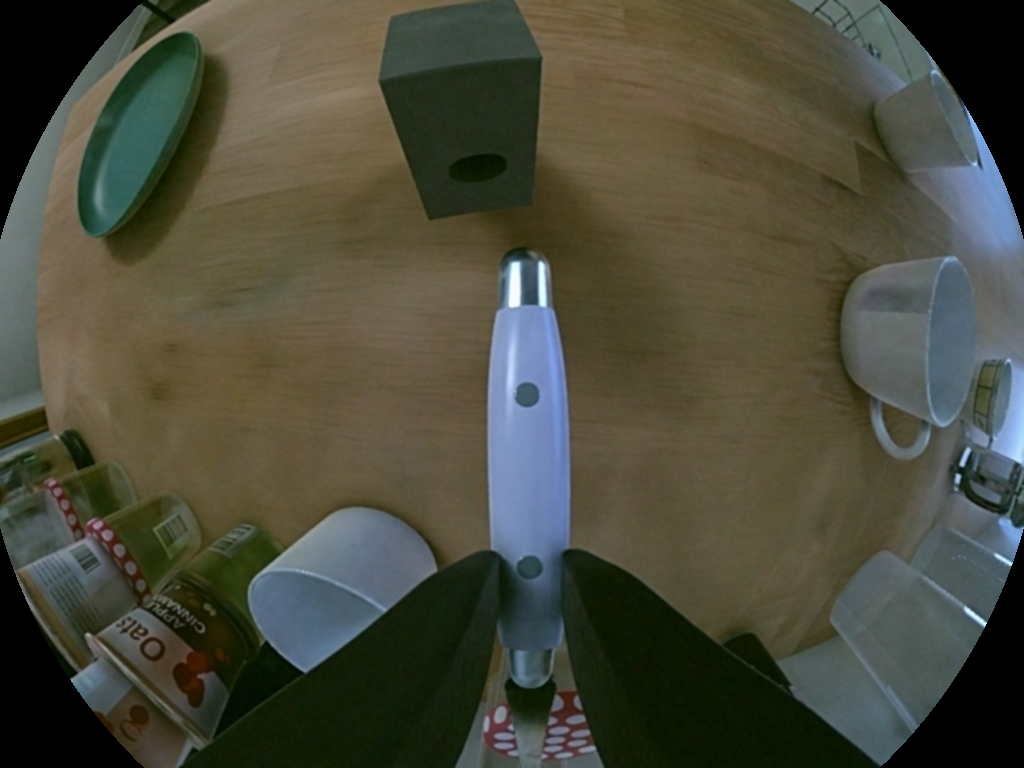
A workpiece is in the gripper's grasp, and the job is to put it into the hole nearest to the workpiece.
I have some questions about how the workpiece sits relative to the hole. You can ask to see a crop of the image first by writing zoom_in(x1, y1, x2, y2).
zoom_in(320, 10, 780, 470)
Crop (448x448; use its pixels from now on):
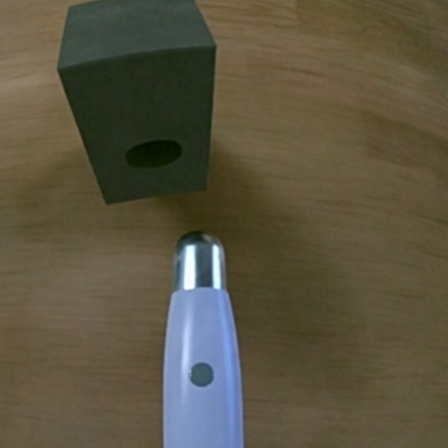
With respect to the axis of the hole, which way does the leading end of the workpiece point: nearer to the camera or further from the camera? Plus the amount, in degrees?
3 deg further
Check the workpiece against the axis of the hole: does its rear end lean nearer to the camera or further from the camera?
Nearer
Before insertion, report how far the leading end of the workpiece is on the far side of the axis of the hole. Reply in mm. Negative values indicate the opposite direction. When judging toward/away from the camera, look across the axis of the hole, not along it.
-4.4
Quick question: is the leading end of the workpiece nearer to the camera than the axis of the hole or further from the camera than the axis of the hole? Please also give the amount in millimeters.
4.4 mm nearer
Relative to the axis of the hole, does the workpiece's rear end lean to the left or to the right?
Left
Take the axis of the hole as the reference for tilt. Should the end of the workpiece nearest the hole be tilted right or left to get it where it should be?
left
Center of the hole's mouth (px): (153, 154)
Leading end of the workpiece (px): (198, 232)
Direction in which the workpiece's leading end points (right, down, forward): [-0.01, -0.98, 0.21]
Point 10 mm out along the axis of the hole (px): (157, 177)
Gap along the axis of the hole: 34.2 mm
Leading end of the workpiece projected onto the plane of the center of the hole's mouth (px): (179, 140)
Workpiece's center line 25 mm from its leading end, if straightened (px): (214, 325)
